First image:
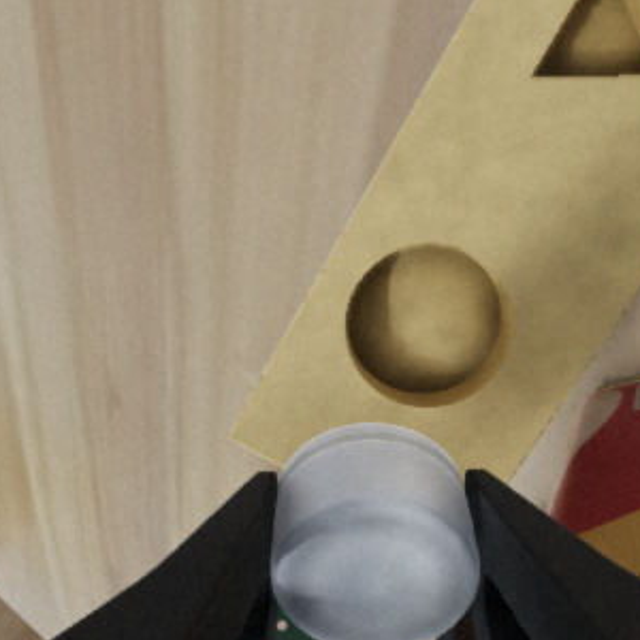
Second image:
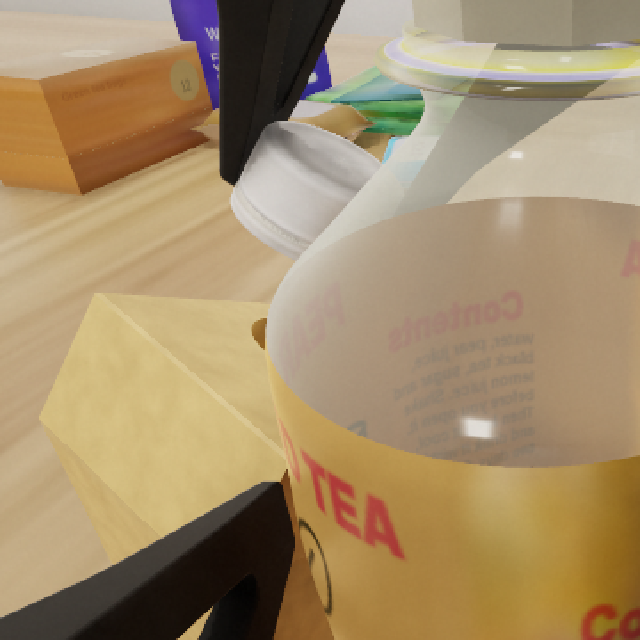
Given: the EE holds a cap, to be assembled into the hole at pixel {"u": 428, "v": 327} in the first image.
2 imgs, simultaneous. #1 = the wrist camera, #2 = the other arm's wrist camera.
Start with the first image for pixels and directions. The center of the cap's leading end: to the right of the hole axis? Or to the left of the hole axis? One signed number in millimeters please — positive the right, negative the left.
-18.1
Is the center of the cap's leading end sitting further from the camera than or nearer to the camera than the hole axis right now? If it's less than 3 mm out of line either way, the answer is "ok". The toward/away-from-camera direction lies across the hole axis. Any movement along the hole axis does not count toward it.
Further
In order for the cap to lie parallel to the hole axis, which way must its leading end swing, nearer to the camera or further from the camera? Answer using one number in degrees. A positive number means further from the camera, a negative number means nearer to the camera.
+13
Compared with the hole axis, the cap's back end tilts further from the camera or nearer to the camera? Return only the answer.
Further
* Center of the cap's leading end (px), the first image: [369, 502]
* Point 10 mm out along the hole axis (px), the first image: [435, 338]
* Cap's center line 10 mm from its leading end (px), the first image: [372, 550]
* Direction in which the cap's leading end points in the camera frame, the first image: [0.02, -0.40, 0.92]
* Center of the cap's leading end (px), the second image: [307, 227]
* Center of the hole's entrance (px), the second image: [320, 354]
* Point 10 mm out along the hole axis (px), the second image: [339, 320]
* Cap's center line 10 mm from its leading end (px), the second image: [327, 186]
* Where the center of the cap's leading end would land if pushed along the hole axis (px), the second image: [241, 357]
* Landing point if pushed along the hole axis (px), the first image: [365, 429]
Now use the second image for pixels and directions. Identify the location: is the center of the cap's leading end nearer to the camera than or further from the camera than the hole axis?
Nearer
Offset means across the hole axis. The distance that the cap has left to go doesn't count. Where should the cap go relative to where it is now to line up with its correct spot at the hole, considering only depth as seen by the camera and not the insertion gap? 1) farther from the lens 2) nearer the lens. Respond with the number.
1
